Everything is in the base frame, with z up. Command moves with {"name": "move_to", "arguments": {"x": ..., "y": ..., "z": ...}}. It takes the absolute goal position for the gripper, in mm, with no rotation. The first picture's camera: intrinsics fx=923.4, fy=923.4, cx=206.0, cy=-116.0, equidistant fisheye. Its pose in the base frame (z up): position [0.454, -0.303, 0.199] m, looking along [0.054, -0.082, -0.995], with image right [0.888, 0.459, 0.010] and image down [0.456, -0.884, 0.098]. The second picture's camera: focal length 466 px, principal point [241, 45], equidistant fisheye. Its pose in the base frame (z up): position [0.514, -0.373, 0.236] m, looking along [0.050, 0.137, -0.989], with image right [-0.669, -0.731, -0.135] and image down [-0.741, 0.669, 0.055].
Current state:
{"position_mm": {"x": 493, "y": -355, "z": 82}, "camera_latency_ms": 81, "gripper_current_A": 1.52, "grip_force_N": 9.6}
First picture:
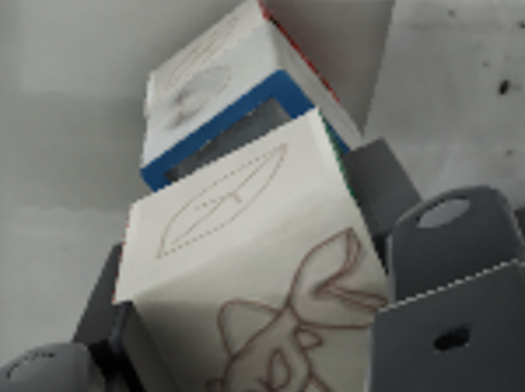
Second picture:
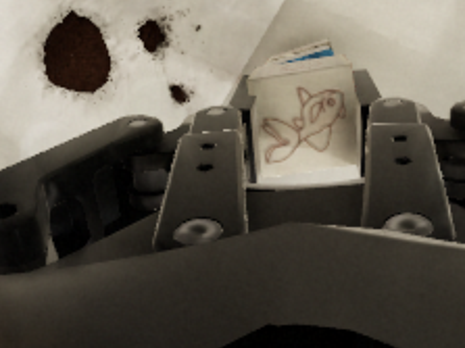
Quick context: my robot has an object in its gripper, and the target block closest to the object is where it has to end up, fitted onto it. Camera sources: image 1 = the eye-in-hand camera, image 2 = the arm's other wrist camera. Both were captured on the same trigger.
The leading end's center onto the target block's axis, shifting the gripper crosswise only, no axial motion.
{"name": "move_to", "arguments": {"x": 493, "y": -355, "z": 82}}
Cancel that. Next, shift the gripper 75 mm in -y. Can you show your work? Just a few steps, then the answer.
Now at {"x": 493, "y": -355, "z": 82}
Move by {"x": 0, "y": -75, "z": 0}
x: 493 + 0 = 493
y: -355 - 75 = -430
z: 82 + 0 = 82
Final answer: {"name": "move_to", "arguments": {"x": 493, "y": -430, "z": 82}}
